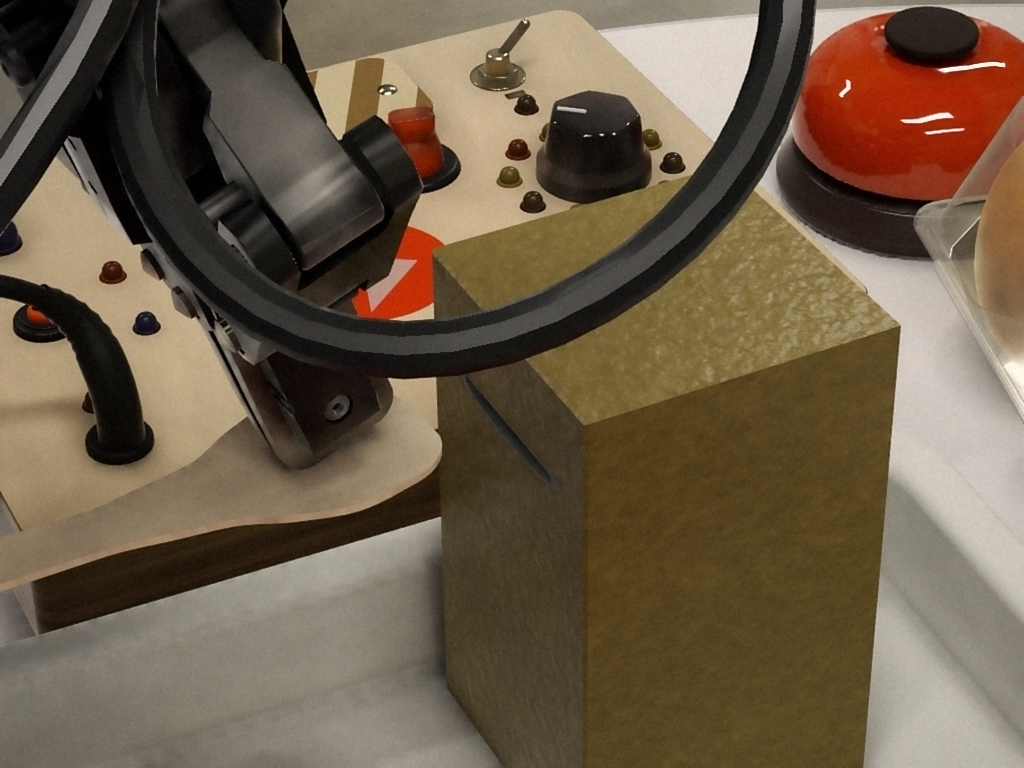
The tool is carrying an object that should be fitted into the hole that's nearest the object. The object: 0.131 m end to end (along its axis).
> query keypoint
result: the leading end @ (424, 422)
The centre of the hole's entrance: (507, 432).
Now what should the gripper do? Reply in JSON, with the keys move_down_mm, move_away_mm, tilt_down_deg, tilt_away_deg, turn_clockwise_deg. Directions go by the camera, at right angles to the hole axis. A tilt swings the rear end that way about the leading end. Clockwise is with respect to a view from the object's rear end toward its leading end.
{"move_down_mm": 5.7, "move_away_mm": 7.3, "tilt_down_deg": -1, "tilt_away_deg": 4, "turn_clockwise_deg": 0}
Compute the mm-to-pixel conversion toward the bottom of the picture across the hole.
5.8
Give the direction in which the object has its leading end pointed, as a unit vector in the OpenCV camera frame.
[0.86, -0.27, 0.42]
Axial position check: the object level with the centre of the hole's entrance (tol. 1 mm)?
no
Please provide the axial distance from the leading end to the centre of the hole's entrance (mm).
16 mm
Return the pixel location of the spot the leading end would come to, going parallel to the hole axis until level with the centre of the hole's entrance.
(512, 395)
